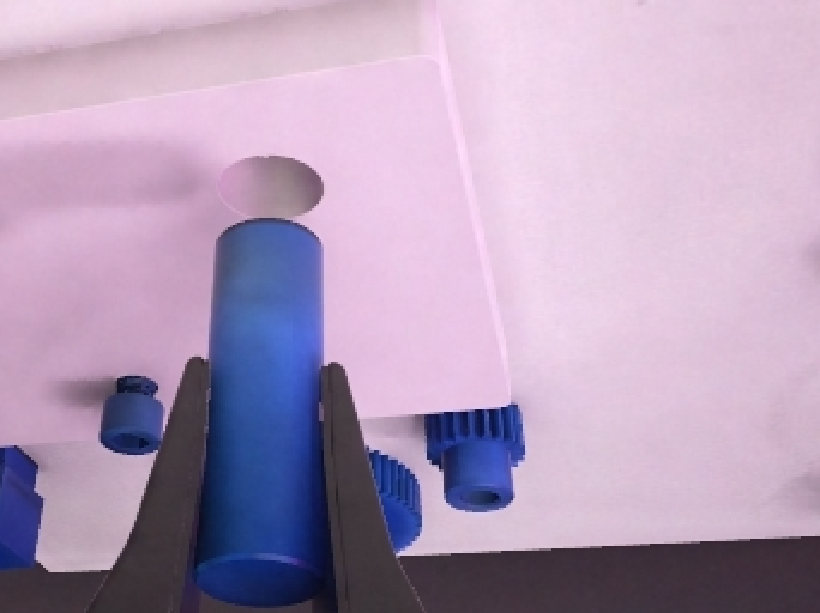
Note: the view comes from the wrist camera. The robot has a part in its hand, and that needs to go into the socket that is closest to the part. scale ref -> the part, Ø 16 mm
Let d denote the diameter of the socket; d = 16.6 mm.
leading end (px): [269, 248]
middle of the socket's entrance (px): [270, 189]
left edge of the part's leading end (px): [214, 246]
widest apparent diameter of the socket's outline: 105 px
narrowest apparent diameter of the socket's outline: 64 px
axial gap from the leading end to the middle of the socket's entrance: 16.6 mm
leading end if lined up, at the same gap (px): [266, 275]
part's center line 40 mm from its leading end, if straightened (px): [258, 510]
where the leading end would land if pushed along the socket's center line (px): [272, 161]
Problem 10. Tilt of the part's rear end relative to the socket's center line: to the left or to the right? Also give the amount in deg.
right, 1°
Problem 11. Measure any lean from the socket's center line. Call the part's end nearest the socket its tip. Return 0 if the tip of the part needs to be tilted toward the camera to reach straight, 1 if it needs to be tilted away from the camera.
0
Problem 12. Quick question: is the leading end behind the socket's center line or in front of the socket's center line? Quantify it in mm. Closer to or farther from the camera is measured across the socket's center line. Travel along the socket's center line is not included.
in front, 7.1 mm
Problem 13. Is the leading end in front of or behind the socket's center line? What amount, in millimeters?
in front, 7.1 mm
